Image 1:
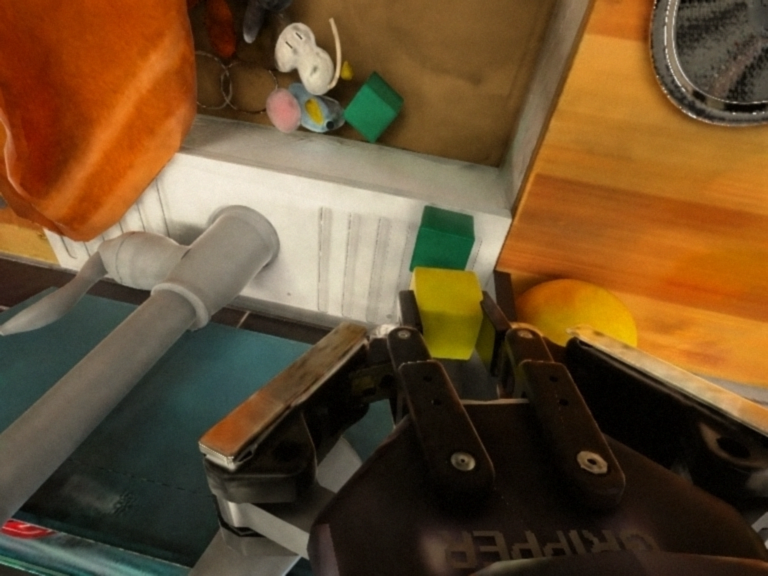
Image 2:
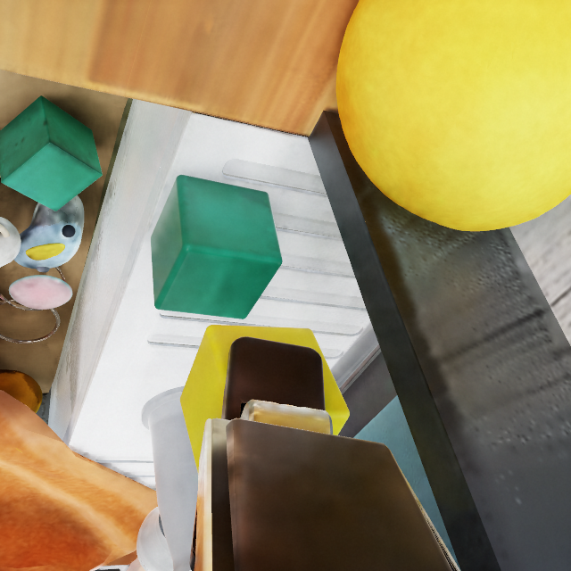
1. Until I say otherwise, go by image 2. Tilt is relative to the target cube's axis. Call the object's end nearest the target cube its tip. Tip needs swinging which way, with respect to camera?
Toward the camera.

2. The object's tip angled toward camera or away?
away

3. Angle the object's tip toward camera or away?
toward

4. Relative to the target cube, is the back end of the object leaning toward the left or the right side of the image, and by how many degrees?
Toward the right side, 7.2 degrees

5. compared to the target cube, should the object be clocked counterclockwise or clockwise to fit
clockwise

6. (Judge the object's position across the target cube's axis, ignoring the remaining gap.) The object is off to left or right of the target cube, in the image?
Right
